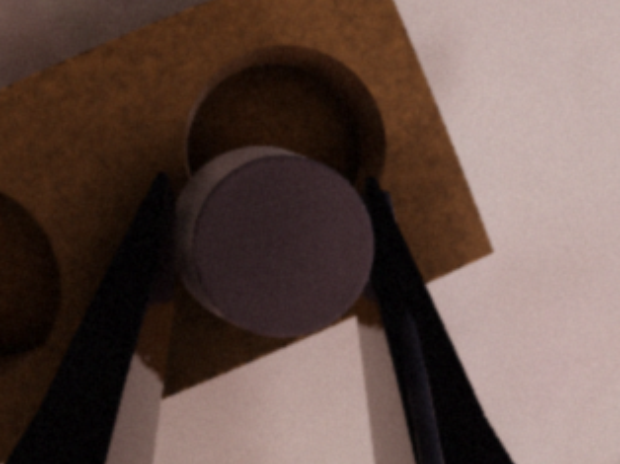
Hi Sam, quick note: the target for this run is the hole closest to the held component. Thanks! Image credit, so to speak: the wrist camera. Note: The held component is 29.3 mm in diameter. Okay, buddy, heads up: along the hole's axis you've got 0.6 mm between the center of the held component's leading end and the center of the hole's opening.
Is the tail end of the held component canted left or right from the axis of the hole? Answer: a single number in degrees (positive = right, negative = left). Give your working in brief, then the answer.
Leading end at (260, 236)
30 mm back along its center line: (280, 245)
If it were straight, that would be at (279, 253)
The difference has a component of 1.2 px right
At about 8.11 px/mm, that's 1.2 / 8.11 = 0.1 mm
Its tail end leans asin(0.1 / 30) = 0° that way
Answer: 0

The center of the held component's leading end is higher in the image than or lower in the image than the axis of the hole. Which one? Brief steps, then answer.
Leading end at (260, 236), hole at (286, 145)
Gap along the axis ≈ 0.6 mm
Pushed straight in, it lands at (260, 236)
Its miss has a component of 90.6 px down in the image
Scale that way ≈ 6.14 px/mm
Offset = 90.6 / 6.14 = 14.8 mm
Answer: lower

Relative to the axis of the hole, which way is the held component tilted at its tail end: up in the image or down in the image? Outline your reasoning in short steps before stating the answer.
Leading end at (260, 236)
30 mm back along its center line: (280, 245)
If it were straight, that would be at (279, 253)
The difference has a component of 8.7 px up in the image
At about 8.12 px/mm, that's 8.7 / 8.12 = 1.1 mm
Its tail end leans asin(1.1 / 30) = 2° that way, so its leading end points down in the image
Answer: up

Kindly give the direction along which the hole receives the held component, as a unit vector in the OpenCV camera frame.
[-0.16, -0.04, 0.99]

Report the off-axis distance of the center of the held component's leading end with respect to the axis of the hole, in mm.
15.4 mm
